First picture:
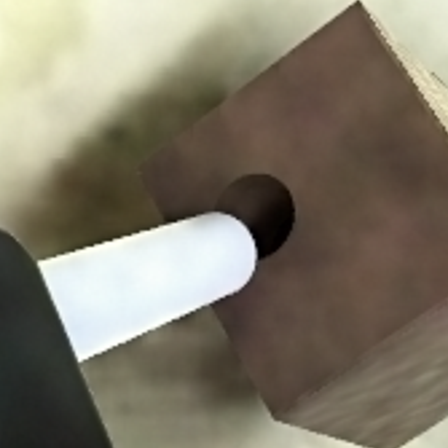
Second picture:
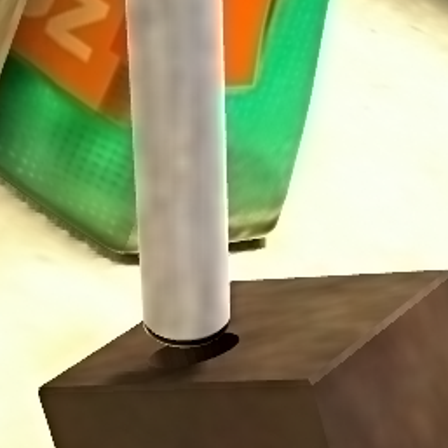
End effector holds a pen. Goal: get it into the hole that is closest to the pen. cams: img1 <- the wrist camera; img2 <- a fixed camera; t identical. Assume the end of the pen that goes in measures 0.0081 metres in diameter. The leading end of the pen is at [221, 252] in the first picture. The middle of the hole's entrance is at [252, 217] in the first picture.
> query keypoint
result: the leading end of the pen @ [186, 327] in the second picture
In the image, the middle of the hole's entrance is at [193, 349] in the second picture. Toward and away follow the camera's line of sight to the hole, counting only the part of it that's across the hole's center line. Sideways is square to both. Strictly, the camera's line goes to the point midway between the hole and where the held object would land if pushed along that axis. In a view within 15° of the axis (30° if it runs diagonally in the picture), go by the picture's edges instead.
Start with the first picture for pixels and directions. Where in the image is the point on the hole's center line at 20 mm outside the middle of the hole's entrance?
[161, 164]

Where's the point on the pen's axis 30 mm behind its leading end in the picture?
[96, 298]

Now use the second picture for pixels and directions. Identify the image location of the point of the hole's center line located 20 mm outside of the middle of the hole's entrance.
[138, 156]

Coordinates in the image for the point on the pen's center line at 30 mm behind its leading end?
[175, 39]

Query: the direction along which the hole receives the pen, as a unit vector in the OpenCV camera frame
[0.18, 0.92, 0.34]

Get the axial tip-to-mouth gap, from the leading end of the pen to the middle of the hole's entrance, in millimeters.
4 mm

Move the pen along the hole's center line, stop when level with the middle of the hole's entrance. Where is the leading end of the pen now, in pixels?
[197, 363]

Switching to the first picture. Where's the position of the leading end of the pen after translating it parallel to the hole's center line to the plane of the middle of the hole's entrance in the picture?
[237, 260]

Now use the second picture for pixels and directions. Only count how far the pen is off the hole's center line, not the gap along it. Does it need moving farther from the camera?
Yes.

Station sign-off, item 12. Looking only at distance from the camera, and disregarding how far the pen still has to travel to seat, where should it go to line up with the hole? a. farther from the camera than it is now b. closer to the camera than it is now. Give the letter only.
a

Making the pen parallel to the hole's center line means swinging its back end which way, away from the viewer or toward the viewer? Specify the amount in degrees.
away, 17 deg

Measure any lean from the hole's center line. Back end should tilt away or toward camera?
away

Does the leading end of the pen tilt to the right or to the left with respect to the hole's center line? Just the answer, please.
left

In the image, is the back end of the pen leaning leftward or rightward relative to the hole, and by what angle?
Rightward, 11°

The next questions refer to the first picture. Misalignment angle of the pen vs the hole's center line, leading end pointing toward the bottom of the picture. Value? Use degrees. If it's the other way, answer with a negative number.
-14
